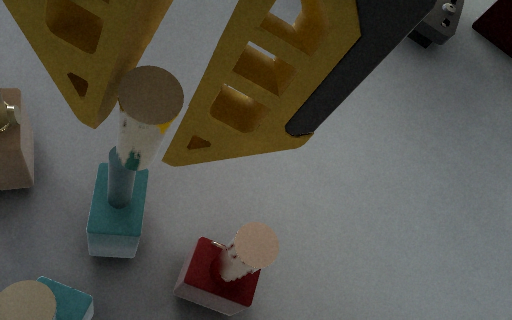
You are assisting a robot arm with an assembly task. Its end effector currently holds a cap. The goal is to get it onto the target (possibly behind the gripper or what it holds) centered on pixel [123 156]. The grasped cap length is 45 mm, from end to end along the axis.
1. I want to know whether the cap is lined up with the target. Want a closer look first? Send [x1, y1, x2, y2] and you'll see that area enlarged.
[90, 60, 220, 190]
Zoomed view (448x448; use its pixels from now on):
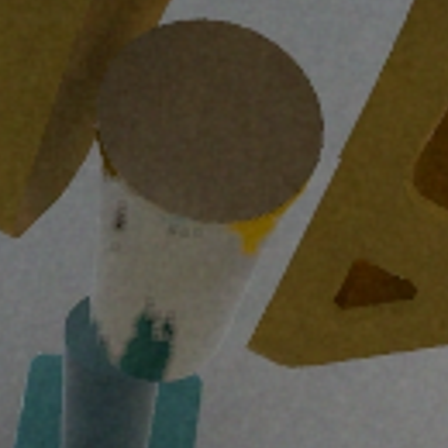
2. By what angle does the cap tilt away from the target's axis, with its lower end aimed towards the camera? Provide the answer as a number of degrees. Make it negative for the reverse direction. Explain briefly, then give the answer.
Lower end at (159, 318)
30 mm back along its center line: (190, 201)
If it were straight, that would be at (186, 140)
The difference has a component of 56.7 px closer to the camera
At about 11.03 px/mm, that's 56.7 / 11.03 = 5.1 mm
Its rear end leans asin(5.1 / 30) = 10° that way, so its lower end points farther from the camera
Answer: -10
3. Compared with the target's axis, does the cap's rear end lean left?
No
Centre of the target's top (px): (115, 332)
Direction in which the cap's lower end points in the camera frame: [-0.35, 0.28, 0.90]
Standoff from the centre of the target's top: 2.9 mm
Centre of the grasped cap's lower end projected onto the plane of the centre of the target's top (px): (157, 332)
